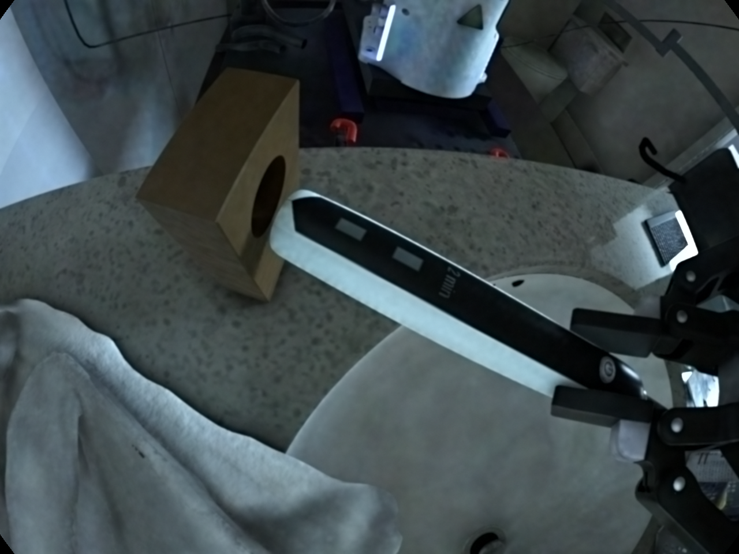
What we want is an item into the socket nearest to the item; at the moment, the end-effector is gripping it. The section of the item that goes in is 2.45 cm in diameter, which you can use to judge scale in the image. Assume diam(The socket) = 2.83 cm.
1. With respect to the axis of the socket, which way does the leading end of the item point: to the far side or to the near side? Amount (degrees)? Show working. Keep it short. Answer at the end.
If it were straight, the item would be seen about 78° from end-on
It's seen about 70° from end-on
Its tail end leans 78 - 70 = 8° to the near side, so its leading end points to the far side
=> 8° to the far side
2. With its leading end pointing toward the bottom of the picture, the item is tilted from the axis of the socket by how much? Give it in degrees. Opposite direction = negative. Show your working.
Leading end at x=287, y=219
50 mm back along its center line: x=423, y=288
If it were straight, that would be at x=429, y=265
The difference has a component of 22.2 px toward the bottom of the picture
At about 3.03 px/mm, that's 22.2 / 3.03 = 7.3 mm
Its tail end leans asin(7.3 / 50) = 8° that way, so its leading end points toward the top of the picture
=> -8
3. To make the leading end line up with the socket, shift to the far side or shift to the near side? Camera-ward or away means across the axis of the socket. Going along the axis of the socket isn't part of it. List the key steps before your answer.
Leading end at x=287, y=219, socket at x=269, y=197
Gap along the axis ≈ 7.2 mm
Pushed straight in, it lands at x=267, y=213
Its miss has a component of 3.4 px to the far side
Scale that way ≈ 0.82 px/mm
Offset = 3.4 / 0.82 = 4.1 mm
=> near side
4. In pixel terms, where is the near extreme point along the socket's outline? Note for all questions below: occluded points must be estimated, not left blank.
x=256, y=191
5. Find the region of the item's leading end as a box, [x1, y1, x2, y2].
[268, 188, 305, 250]
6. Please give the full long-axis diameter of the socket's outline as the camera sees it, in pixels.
86
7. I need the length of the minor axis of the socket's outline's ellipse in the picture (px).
24
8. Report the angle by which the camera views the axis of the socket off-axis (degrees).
74
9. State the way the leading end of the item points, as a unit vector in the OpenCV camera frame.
[-0.89, -0.46, 0.03]
